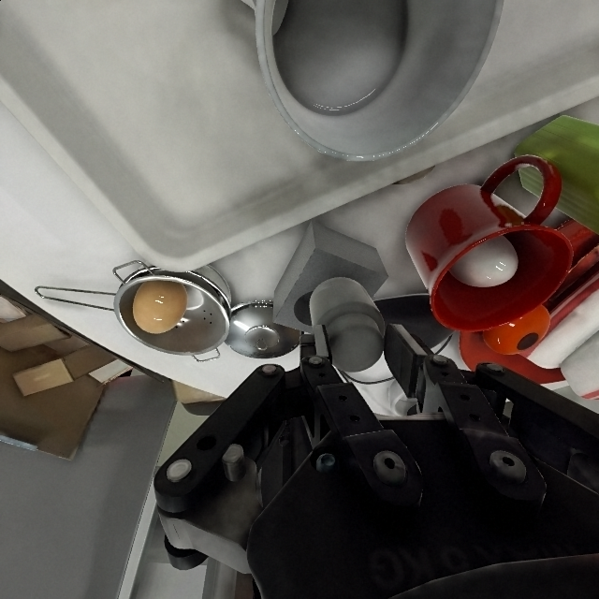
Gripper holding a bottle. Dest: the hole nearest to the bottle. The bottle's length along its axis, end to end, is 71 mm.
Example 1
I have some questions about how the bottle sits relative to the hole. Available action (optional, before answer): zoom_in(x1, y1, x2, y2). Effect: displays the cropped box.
zoom_in(210, 210, 480, 480)
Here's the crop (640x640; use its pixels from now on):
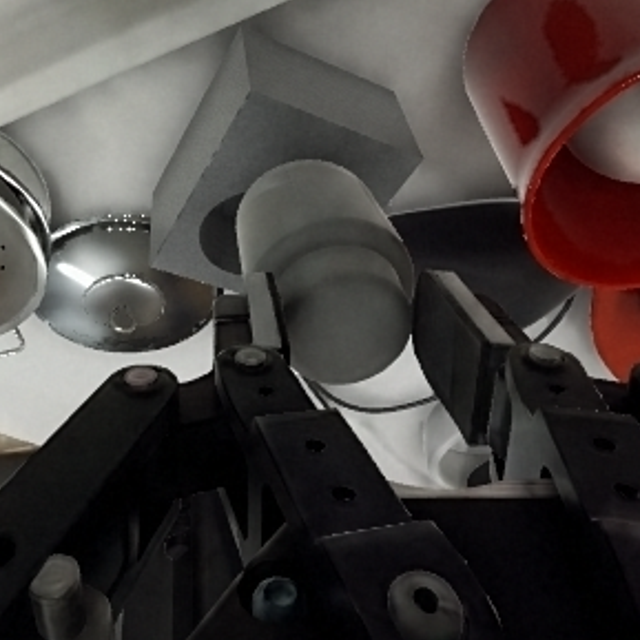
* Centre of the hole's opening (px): (261, 235)
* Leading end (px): (304, 220)
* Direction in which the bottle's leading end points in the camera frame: [-0.01, -0.33, 0.94]
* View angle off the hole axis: 43°
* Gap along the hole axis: 20.8 mm
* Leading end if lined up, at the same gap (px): (266, 276)
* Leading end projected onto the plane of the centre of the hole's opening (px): (296, 180)

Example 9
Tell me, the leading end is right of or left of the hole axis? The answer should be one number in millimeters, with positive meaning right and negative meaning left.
15.4

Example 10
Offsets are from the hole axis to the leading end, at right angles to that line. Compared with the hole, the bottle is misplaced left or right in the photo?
Right

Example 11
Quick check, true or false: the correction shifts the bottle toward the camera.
False

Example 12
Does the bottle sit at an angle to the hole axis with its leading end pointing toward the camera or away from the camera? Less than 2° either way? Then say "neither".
Away
